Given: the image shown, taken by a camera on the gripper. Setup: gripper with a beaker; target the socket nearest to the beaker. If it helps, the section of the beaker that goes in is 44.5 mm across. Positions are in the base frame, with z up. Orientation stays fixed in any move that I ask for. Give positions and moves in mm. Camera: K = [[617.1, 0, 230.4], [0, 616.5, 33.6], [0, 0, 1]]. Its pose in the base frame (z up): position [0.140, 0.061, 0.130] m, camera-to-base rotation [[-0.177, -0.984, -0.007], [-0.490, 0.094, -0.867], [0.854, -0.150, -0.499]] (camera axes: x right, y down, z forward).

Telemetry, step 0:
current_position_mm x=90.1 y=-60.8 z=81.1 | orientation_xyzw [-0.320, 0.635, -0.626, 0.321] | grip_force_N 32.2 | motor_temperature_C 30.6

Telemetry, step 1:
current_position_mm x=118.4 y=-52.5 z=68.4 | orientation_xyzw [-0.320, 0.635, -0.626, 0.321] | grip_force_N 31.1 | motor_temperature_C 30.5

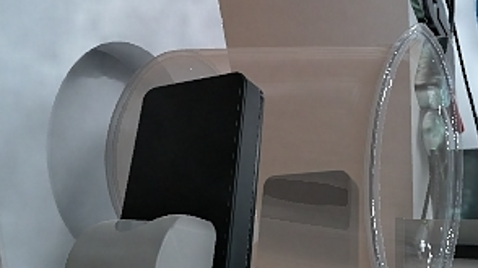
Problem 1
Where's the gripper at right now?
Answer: x=118.4 y=-52.5 z=68.4
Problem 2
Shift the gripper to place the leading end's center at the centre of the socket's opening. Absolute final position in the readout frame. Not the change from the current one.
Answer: x=119.6 y=-49.5 z=60.2
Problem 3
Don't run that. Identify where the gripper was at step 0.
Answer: x=90.1 y=-60.8 z=81.1
